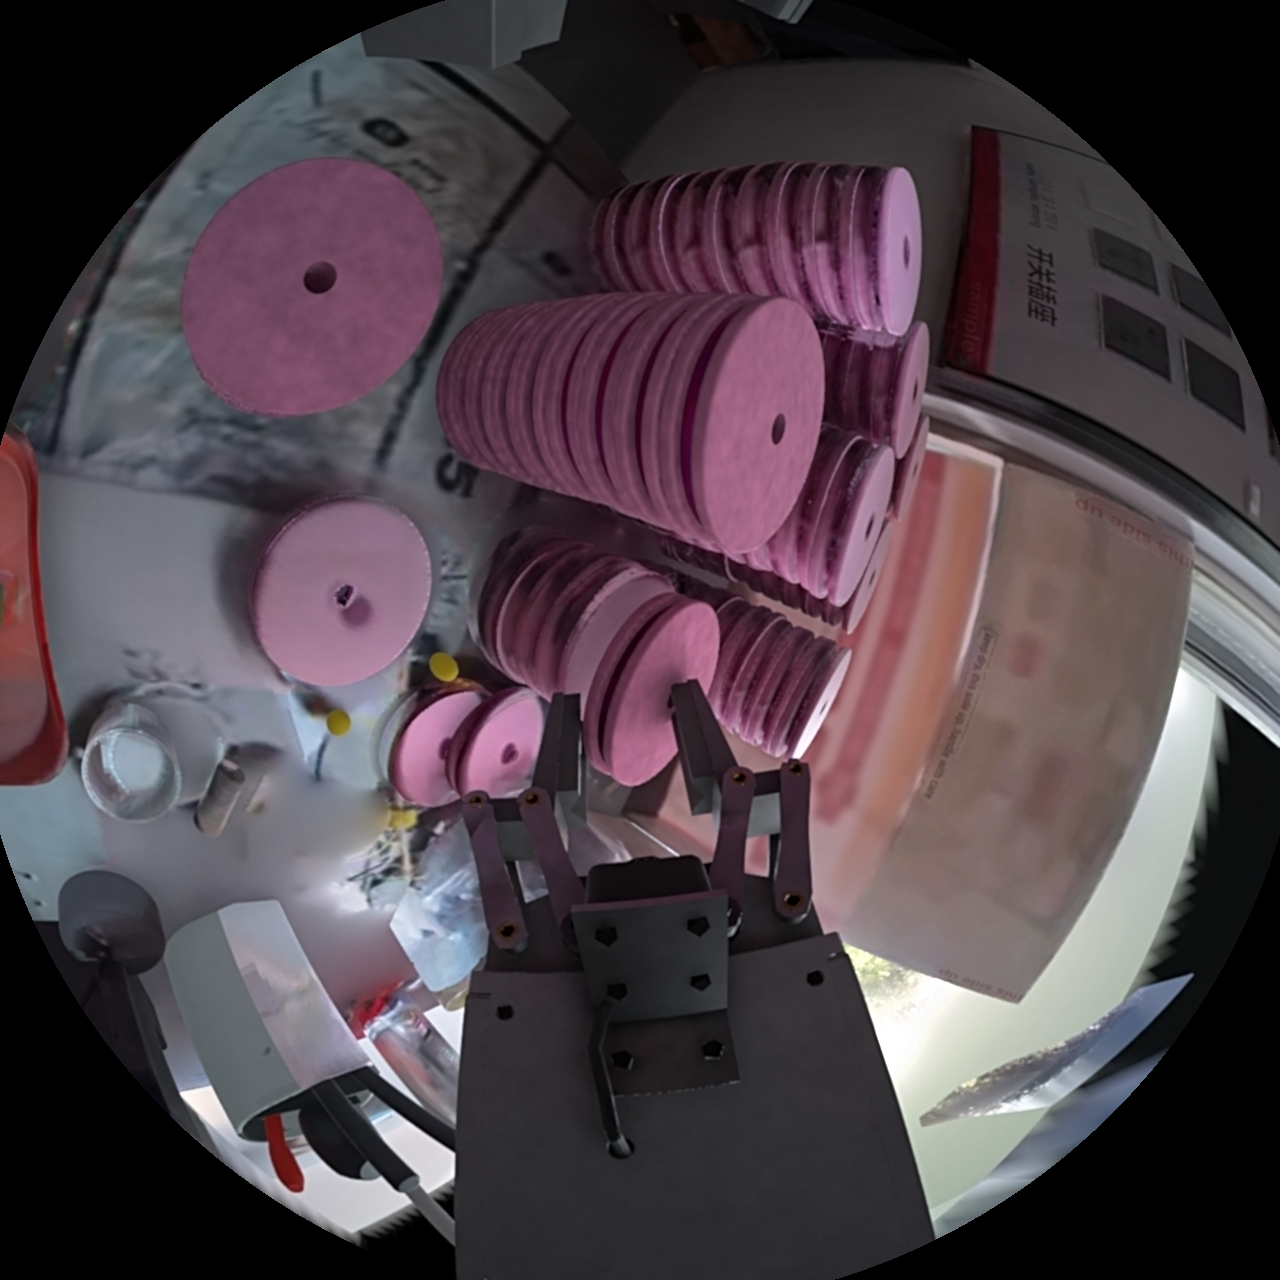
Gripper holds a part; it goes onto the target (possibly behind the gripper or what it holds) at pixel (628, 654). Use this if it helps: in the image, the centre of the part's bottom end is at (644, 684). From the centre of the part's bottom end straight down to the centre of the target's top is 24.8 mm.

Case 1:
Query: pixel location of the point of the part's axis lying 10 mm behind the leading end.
(662, 692)
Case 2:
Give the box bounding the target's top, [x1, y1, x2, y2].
[564, 574, 678, 728]
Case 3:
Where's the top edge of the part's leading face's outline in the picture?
(684, 598)
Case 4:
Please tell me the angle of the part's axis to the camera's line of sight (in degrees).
64.3°
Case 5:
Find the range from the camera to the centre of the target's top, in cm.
23.7 cm
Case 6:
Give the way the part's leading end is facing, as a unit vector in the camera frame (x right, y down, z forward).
[-0.82, -0.33, 0.47]
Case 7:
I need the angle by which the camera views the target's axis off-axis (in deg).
59.9°
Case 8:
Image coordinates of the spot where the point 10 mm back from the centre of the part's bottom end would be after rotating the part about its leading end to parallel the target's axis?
(661, 694)
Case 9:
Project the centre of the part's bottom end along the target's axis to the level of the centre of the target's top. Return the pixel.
(605, 660)
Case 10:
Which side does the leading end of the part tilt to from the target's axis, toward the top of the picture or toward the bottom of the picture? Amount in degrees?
down, 5.8°
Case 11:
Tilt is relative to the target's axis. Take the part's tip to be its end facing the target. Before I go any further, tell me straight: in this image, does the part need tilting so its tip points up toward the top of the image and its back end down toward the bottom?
Yes
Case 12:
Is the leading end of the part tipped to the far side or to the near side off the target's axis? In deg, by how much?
near side, 0.8°
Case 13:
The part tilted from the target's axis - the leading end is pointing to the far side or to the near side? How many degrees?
near side, 0.8°
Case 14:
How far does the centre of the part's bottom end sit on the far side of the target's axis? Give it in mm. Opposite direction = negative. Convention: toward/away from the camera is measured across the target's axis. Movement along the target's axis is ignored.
-16.1
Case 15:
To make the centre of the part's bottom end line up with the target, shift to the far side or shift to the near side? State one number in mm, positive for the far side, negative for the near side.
16.1
